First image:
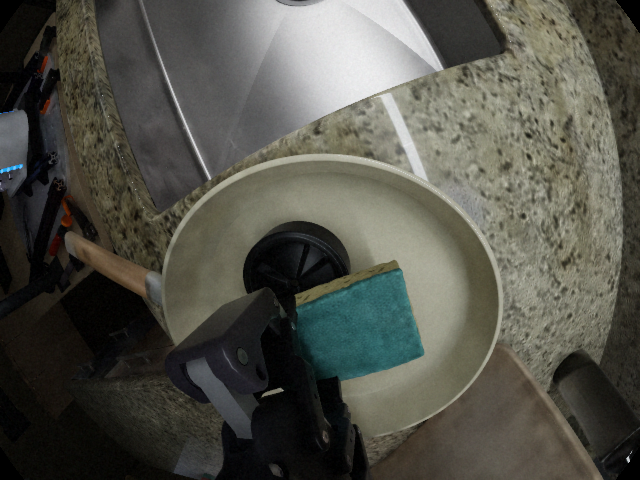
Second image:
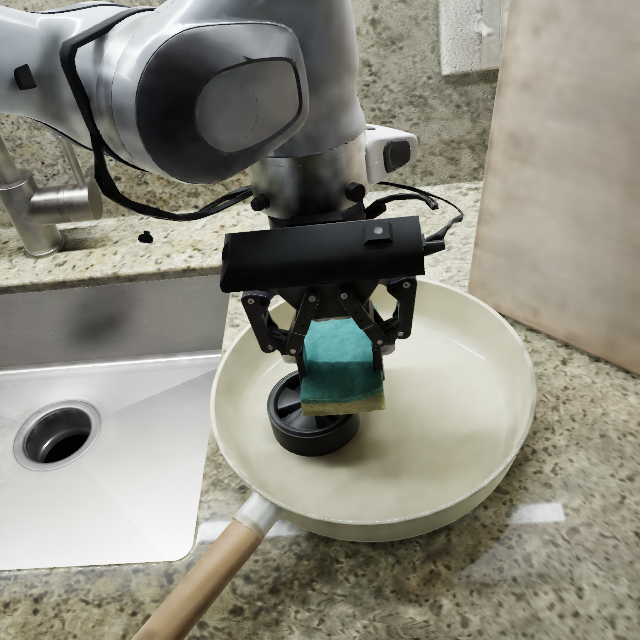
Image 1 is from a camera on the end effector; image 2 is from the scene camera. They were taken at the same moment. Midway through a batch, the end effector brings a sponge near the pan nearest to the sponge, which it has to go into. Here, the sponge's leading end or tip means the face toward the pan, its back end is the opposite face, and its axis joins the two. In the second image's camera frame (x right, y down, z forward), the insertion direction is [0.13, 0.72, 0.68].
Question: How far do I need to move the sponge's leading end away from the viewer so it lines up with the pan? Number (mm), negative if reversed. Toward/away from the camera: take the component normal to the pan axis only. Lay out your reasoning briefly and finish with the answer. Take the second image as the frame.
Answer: The second image: leading end at (343, 364), pan at (368, 379)
The first image: leading end at (330, 328), pan at (322, 353)
Let g be the gap along the axis, d the offset away from the second image's camera, and s the offset to the right in the second image
s ≈ -21.1 mm
In the second image it looks 15.4 mm out along the axis: 0.66 g + 0.75 d + 0.02 s = 15.4
In the first image it looks -18.7 mm out along the axis: 0.69 g - 0.43 d + 0.58 s = -18.7
Solving: g = 2.4 mm, d = 18.9 mm
Final answer: -18.9
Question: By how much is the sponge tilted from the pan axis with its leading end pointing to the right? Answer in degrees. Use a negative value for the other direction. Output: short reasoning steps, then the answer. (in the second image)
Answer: Leading end at (343, 364)
20 mm back along its center line: (340, 349)
If it were straight, that would be at (340, 349)
The difference has a component of 0.1 px to the left
At about 1.12 px/mm, that's 0.1 / 1.12 = 0.1 mm
Its back end leans asin(0.1 / 20) = 0° that way
Final answer: 0
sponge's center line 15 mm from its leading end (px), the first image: (328, 342)
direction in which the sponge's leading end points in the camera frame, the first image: [0.12, -0.31, 0.94]
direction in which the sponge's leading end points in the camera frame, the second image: [0.13, 0.72, 0.68]
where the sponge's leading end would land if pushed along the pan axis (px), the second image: (343, 366)
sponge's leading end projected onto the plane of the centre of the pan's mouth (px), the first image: (331, 326)
